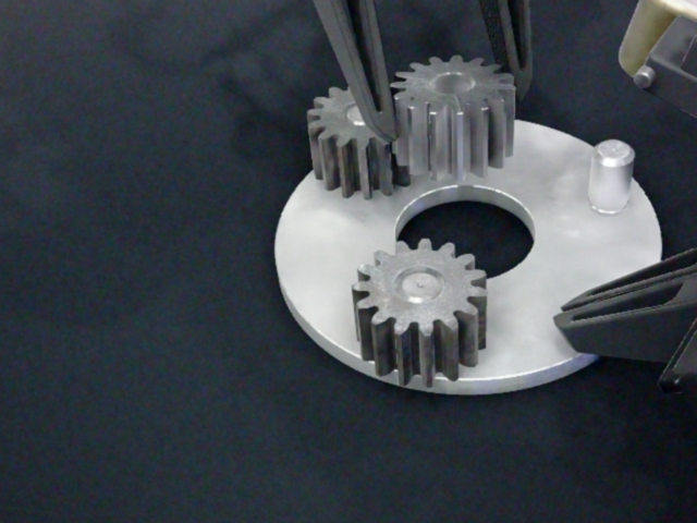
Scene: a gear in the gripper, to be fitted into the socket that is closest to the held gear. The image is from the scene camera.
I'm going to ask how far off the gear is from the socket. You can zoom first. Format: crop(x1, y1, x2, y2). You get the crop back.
crop(280, 0, 640, 360)
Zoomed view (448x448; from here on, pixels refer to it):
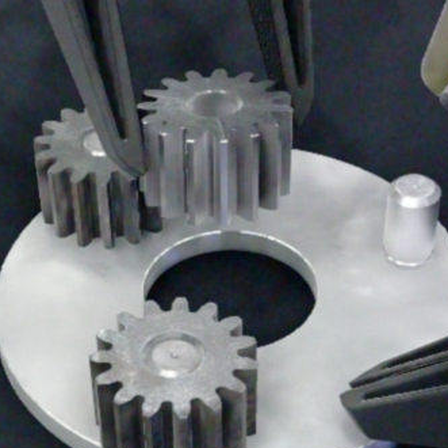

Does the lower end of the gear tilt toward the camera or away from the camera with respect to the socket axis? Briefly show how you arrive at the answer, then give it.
Lower end at (215, 187)
20 mm back along its center line: (214, 123)
If it were straight, that would be at (214, 129)
The difference has a component of 6.0 px away from the camera
At about 2.2 px/mm, that's 6.0 / 2.2 = 2.7 mm
Its rear end leans asin(2.7 / 20) = 8° that way, so its lower end points toward the camera
So: Toward

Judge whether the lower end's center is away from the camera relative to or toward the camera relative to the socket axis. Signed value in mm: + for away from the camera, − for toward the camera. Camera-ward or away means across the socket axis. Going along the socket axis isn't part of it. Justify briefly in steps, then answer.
Lower end at (215, 187), socket at (229, 287)
Gap along the axis ≈ 26.5 mm
Pushed straight in, it lands at (216, 257)
Its miss has a component of 30.3 px away from the camera
Scale that way ≈ 2.31 px/mm
Offset = 30.3 / 2.31 = 13.1 mm
So: +13.1

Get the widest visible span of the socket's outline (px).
174

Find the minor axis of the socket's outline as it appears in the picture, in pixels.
118

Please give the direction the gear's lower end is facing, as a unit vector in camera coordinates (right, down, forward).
[0.07, 0.80, 0.59]
